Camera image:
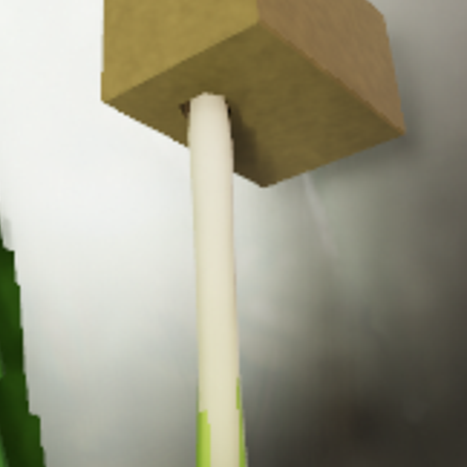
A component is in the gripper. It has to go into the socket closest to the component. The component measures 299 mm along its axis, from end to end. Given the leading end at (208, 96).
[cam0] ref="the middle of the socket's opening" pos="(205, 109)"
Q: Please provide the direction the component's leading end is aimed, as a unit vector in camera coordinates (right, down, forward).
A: [-0.02, -0.93, 0.38]
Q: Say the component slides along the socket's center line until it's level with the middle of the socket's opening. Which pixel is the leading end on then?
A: (208, 91)
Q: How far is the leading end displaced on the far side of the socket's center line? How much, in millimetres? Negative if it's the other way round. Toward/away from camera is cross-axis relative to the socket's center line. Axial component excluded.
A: -5.5
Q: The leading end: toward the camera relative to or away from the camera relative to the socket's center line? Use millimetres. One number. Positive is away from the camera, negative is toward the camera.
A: -5.5
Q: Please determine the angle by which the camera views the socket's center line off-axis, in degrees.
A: 58 degrees
